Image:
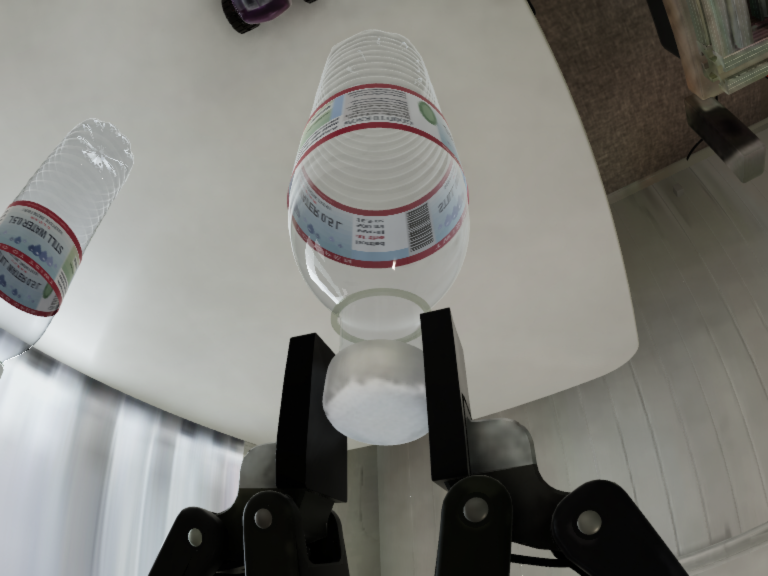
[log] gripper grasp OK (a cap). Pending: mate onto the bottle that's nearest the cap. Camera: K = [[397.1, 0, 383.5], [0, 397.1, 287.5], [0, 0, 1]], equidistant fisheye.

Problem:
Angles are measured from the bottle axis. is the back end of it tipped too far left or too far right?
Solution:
left
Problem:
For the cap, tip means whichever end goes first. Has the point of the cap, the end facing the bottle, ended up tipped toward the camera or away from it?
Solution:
Away from it
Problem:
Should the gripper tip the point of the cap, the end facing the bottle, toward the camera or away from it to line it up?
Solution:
Toward the camera
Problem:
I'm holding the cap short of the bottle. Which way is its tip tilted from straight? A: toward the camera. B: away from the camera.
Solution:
B
